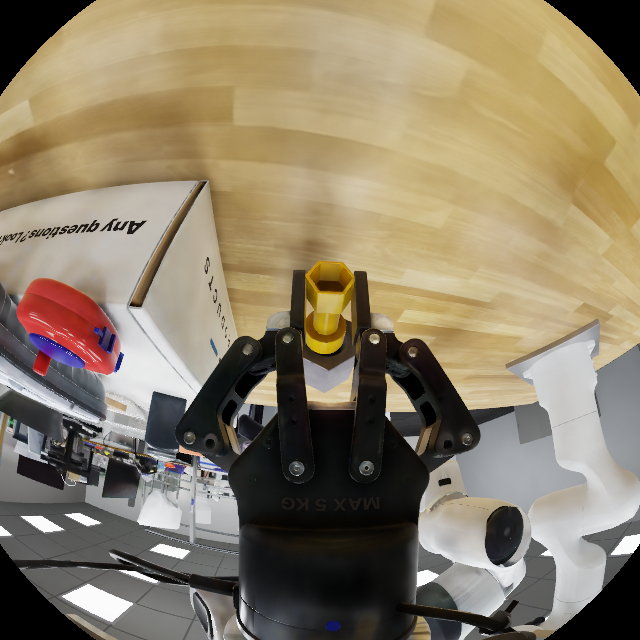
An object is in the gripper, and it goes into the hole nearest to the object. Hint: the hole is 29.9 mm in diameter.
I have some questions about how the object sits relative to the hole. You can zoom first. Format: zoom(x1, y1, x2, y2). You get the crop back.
zoom(270, 260, 410, 400)
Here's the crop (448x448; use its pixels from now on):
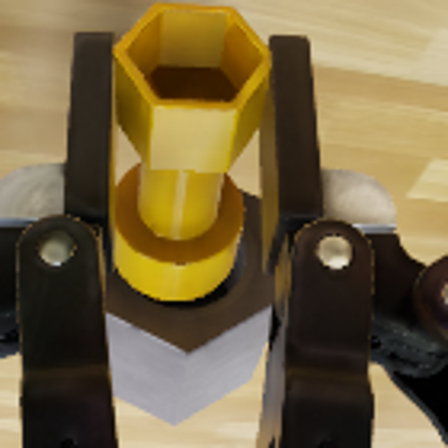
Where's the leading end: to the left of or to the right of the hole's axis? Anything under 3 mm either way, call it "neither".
neither
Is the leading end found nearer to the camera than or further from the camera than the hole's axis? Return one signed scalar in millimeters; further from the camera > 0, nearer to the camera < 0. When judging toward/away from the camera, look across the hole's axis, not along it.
0
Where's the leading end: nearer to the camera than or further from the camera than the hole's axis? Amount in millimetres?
0 mm
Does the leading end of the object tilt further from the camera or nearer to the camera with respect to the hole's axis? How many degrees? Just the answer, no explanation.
Nearer, 1.7 degrees
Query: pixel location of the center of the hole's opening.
(182,250)
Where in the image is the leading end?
(173,246)
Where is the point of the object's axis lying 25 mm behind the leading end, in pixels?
(180,185)
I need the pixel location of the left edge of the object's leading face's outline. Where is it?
(111,238)
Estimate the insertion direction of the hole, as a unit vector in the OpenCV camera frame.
[-0.04, 0.53, 0.85]
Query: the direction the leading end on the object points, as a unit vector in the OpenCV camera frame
[-0.04, 0.56, 0.83]
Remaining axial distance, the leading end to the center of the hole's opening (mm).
2 mm
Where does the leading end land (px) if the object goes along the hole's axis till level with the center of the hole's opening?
(173,251)
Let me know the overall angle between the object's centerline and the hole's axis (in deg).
1.7 degrees
